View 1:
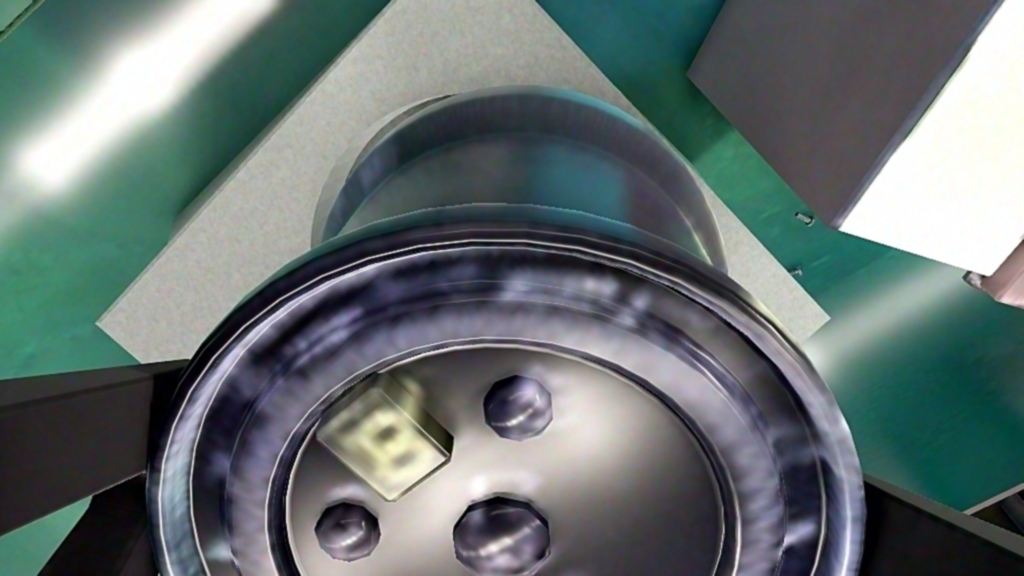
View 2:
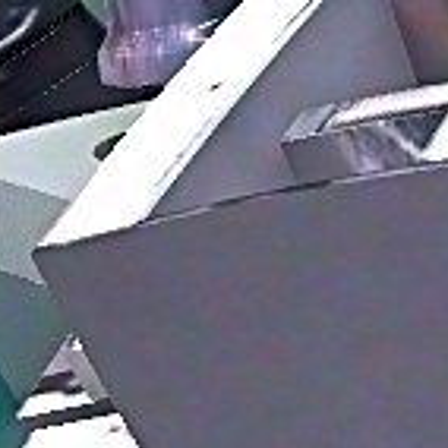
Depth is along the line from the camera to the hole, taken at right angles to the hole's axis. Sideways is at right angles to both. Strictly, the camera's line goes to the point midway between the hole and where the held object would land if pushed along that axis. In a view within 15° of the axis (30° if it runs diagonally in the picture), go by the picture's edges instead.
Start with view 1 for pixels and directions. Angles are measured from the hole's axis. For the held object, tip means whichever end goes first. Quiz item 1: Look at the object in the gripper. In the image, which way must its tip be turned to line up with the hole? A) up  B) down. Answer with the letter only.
B
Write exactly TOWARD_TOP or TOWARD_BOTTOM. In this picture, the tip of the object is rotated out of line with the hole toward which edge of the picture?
TOWARD_TOP
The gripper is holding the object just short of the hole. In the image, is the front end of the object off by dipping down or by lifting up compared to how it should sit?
up
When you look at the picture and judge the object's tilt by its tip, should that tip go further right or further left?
The tip should go further left.
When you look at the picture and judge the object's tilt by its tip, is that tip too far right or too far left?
The tip is too far right.
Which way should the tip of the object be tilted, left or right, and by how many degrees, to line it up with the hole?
Left, 2 degrees
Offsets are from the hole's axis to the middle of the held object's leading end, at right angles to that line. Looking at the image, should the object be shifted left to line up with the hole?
Yes
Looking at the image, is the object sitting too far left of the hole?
No
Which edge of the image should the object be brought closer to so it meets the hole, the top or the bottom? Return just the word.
bottom
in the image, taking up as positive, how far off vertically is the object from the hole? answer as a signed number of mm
+2.7 mm
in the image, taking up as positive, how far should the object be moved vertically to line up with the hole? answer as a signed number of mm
-2.7 mm
